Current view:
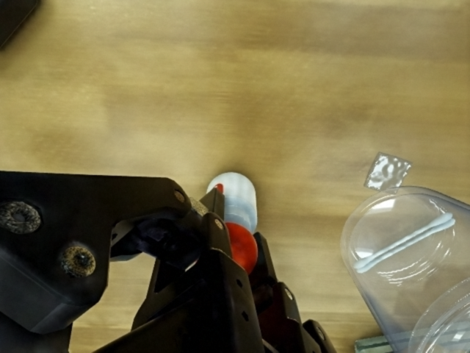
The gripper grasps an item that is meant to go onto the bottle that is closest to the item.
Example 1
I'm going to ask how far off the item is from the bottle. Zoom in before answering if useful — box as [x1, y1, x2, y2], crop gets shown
[170, 190, 280, 300]
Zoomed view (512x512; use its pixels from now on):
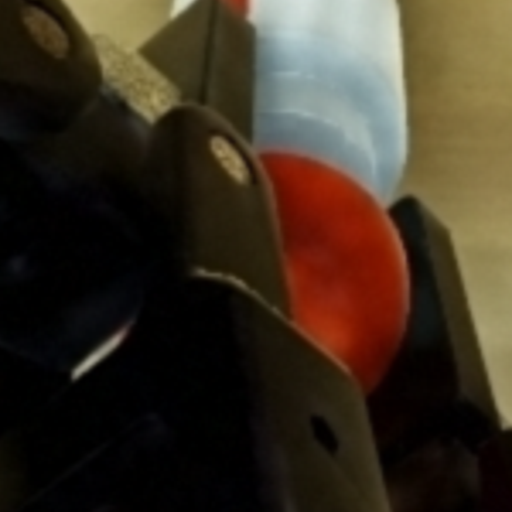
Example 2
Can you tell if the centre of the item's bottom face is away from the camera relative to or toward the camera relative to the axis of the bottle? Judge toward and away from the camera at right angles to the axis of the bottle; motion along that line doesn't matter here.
Away
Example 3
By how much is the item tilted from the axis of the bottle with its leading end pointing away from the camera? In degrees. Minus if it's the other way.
-0.1
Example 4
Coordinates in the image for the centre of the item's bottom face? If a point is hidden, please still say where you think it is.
x=261, y=276
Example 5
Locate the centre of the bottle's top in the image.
x=279, y=198
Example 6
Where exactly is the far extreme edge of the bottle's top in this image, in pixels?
x=275, y=283
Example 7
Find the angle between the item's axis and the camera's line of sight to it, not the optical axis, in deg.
34.7
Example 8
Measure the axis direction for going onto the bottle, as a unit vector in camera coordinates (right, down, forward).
[0.00, -0.32, 0.95]
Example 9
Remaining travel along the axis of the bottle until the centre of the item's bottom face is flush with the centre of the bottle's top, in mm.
12.5 mm
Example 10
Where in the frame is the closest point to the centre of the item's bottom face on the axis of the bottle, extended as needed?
x=277, y=263
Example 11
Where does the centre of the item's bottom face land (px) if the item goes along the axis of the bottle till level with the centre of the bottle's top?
x=265, y=211
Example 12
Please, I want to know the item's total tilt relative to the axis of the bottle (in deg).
1.2
